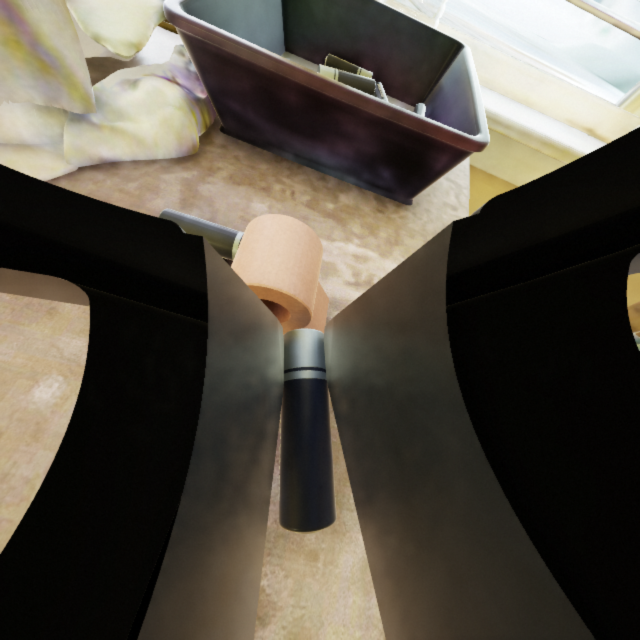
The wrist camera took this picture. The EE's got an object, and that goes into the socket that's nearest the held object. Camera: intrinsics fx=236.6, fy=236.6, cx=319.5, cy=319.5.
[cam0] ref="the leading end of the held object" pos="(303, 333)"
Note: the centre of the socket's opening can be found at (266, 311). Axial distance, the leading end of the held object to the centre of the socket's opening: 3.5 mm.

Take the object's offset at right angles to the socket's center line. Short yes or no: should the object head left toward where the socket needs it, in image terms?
Yes

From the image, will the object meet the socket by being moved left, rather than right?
Yes

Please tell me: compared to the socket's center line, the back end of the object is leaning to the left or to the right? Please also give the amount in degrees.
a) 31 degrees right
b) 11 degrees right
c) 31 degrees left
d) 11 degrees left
b

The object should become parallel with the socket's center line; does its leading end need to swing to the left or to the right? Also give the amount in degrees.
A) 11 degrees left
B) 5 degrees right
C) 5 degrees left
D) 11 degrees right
D

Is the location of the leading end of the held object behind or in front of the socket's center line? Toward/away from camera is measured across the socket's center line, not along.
Behind

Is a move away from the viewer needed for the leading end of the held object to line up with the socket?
No
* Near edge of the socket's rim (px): (267, 300)
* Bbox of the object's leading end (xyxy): [282, 324, 324, 340]
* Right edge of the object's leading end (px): (324, 334)
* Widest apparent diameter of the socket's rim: 49 px
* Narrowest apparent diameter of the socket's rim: 21 px
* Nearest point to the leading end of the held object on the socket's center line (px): (264, 321)
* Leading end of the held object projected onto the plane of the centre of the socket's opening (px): (305, 323)
